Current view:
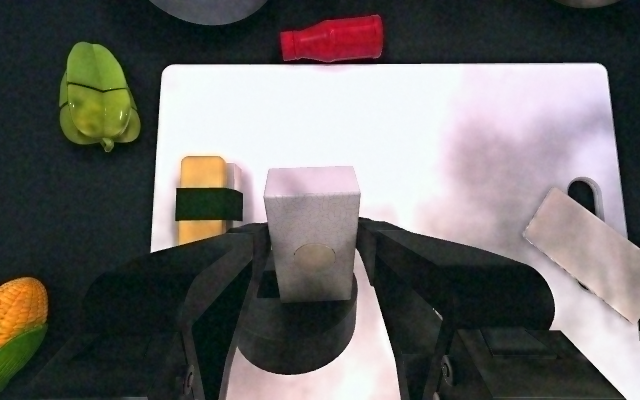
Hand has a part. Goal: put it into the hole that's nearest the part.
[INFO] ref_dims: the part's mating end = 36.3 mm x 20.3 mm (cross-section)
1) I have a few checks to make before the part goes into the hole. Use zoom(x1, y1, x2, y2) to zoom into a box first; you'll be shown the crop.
zoom(200, 140, 420, 360)
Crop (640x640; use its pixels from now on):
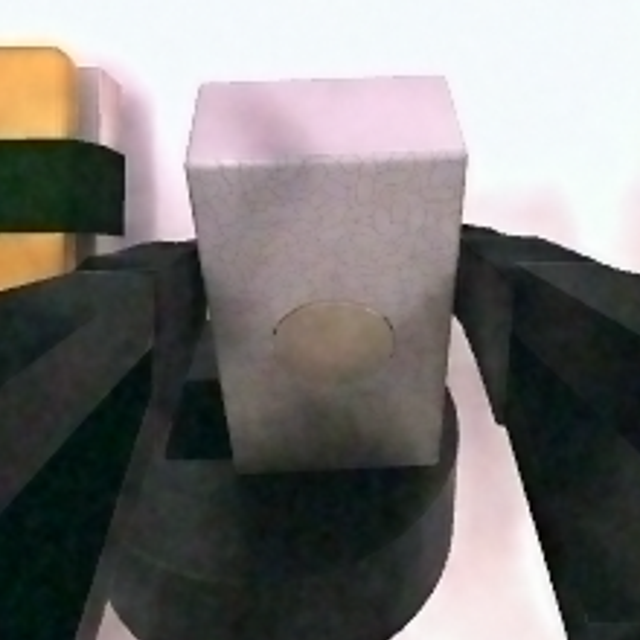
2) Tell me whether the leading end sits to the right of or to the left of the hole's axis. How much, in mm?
Right, 12 mm
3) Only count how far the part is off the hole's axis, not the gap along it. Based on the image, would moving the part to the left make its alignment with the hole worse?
No
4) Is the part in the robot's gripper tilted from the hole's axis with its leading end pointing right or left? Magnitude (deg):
Right, 1°
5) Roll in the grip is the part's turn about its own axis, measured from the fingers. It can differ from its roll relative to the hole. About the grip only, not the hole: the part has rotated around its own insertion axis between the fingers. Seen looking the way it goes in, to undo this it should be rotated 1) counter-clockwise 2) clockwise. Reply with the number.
2
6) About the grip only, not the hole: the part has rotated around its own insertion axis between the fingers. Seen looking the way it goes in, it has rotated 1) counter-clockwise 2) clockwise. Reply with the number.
1
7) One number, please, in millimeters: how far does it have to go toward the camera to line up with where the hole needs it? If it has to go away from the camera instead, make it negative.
-7 mm
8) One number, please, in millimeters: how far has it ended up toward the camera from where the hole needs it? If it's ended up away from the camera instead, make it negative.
+7 mm
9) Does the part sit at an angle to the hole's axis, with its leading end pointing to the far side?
Yes
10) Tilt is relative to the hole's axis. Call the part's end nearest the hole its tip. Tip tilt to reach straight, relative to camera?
11° toward the camera.
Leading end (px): [335, 423]
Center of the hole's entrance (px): [270, 415]
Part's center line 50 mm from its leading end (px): [328, 222]
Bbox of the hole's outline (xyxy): [163, 375, 370, 460]
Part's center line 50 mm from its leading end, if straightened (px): [329, 187]
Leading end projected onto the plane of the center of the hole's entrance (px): [335, 435]
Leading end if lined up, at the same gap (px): [270, 404]
